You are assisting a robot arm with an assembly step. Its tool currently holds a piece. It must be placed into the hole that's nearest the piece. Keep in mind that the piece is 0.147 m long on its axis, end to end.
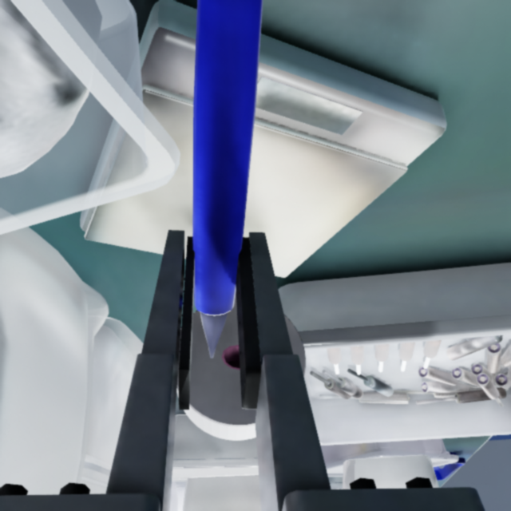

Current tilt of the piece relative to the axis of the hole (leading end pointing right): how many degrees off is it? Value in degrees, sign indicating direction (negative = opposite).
-1
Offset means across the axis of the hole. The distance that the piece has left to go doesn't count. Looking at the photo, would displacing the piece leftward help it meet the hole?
No
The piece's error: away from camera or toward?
Toward the camera.
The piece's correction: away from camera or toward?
Away from the camera.
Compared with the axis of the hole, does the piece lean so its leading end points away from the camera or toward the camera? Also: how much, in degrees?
toward, 15°
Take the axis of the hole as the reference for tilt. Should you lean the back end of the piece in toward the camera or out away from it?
toward
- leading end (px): [211, 357]
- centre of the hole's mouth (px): [239, 357]
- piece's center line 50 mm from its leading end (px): [217, 245]
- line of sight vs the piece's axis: 33°
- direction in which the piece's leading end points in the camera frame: [-0.09, 0.68, 0.72]
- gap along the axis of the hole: 20.9 mm
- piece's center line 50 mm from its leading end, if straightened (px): [210, 289]
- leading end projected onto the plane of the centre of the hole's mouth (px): [212, 377]
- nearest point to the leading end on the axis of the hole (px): [241, 336]
